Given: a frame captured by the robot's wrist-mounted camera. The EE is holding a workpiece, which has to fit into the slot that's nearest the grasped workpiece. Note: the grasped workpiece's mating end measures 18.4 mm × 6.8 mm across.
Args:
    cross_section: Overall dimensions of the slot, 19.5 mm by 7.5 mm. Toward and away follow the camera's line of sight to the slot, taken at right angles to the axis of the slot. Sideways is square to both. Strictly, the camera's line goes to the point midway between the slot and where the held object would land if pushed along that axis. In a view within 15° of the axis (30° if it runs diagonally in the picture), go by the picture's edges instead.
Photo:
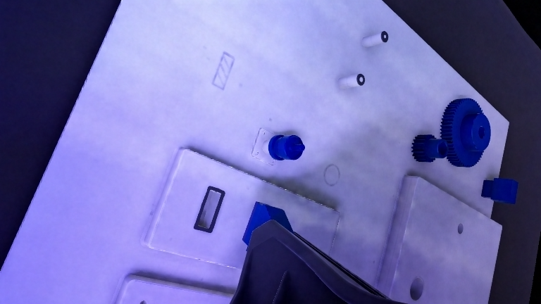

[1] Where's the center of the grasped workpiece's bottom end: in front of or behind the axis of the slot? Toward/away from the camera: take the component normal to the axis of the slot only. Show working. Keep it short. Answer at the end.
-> Leading end at (255, 222), slot at (210, 209)
Gap along the axis ≈ 34.8 mm
Pushed straight in, it lands at (219, 211)
Its miss has a component of 9.3 px away from the viewer
Scale that way ≈ 1.71 px/mm
Offset = 9.3 / 1.71 = 5.4 mm
Answer: Behind
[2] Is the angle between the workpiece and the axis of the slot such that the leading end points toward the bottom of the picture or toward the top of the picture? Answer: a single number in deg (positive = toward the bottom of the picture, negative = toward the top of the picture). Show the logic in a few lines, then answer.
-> Leading end at (255, 222)
10 mm back along its center line: (264, 230)
If it were straight, that would be at (268, 226)
The difference has a component of 4.9 px toward the bottom of the picture
At about 2.4 px/mm, that's 4.9 / 2.4 = 2.0 mm
Its back end leans asin(2.0 / 10) = 12° that way, so its leading end points toward the top of the picture
Answer: -12
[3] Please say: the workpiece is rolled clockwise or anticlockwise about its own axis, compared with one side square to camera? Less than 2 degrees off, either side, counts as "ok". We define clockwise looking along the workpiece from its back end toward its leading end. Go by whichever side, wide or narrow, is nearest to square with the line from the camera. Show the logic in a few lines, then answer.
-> Across its leading end, its midline runs from (248, 241) to (262, 202)
Square to the camera, that would run from (241, 238) to (268, 206)
So it's rolled about 23° anticlockwise
Answer: Anticlockwise
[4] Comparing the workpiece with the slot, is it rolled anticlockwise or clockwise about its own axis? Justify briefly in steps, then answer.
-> Across its leading end, its midline runs from (248, 241) to (262, 202)
Matched to the slot, that would run from (246, 241) to (263, 203)
So it's rolled about 5° anticlockwise
Answer: Anticlockwise
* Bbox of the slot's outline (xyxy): [197, 189, 222, 229]
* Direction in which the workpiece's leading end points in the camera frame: [-0.43, -0.17, 0.89]
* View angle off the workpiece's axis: 31 degrees
